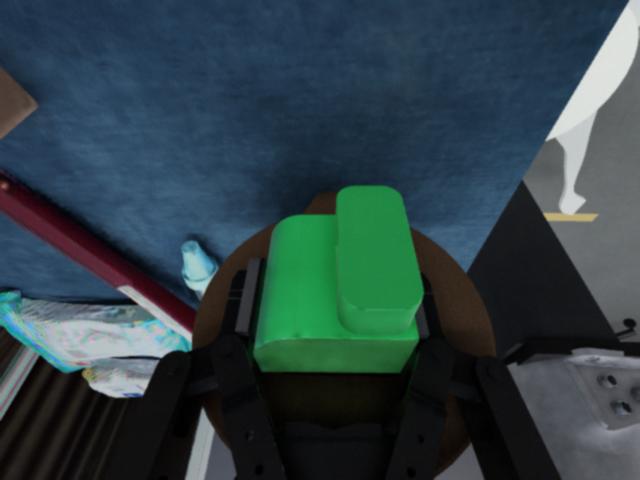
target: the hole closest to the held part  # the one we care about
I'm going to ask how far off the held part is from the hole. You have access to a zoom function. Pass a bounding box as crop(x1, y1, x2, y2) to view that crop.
crop(170, 180, 440, 450)
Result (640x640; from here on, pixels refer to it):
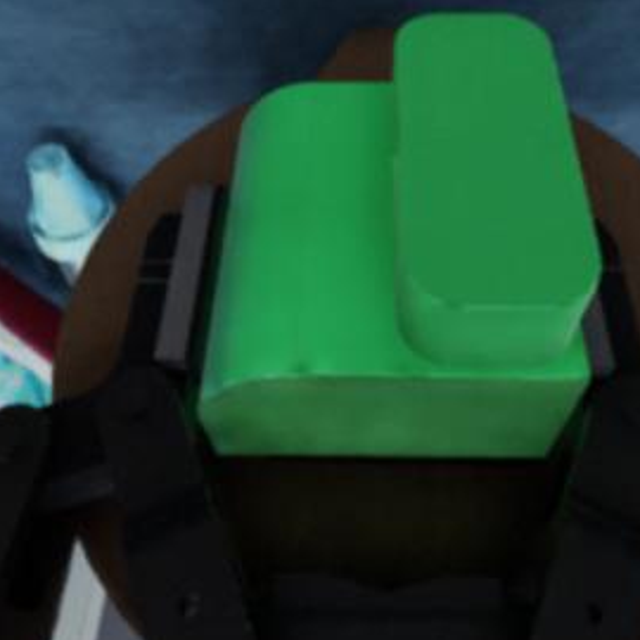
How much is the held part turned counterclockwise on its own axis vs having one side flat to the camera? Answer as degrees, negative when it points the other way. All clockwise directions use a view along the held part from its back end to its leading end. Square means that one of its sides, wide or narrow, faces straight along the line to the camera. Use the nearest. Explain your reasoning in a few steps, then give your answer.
Across its leading end, its midline runs from (236, 305) to (523, 307)
Square to the camera, that would run from (236, 302) to (524, 310)
So it's rolled about 1° counterclockwise
Answer: 1
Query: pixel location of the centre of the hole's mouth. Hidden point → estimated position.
(404, 312)
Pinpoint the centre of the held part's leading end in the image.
(379, 306)
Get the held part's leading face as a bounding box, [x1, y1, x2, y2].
[216, 190, 545, 458]
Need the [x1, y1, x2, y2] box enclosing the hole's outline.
[242, 192, 573, 468]
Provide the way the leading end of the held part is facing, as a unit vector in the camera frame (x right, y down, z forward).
[0.02, 0.65, 0.76]
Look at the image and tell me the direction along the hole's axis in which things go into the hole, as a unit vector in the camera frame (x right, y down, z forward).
[0.02, 0.64, 0.77]
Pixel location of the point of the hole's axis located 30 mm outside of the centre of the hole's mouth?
(409, 237)
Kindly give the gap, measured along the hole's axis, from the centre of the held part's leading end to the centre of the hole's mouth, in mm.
2.1 mm
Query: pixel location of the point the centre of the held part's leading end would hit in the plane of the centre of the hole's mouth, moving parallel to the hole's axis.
(379, 311)
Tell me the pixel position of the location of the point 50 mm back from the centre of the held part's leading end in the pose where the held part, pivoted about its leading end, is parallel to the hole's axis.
(380, 163)
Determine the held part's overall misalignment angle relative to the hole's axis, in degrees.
1 degree
